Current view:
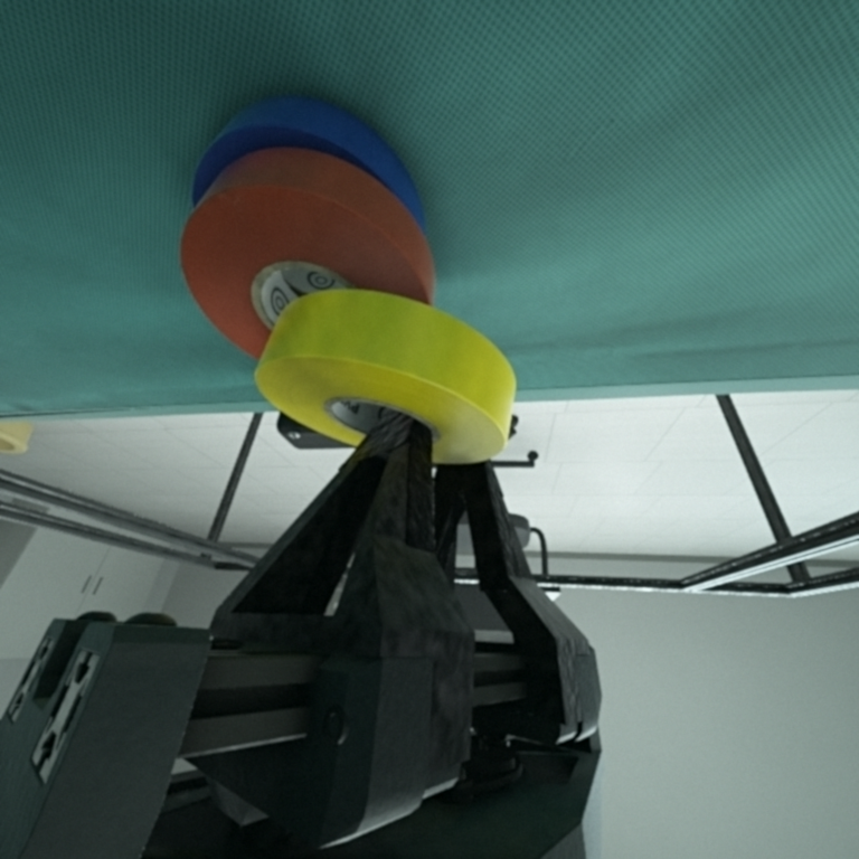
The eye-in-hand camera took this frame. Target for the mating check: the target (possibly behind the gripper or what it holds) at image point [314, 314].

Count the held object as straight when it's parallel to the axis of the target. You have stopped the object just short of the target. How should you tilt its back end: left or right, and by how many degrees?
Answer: Right, 5°
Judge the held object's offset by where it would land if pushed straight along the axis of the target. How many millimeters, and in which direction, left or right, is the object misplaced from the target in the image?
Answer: 29.5 mm, right
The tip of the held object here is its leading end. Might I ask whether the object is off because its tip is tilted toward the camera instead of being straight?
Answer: Yes
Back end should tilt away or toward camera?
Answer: toward
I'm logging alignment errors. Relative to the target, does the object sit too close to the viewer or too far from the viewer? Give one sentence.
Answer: It sits too far from the viewer.
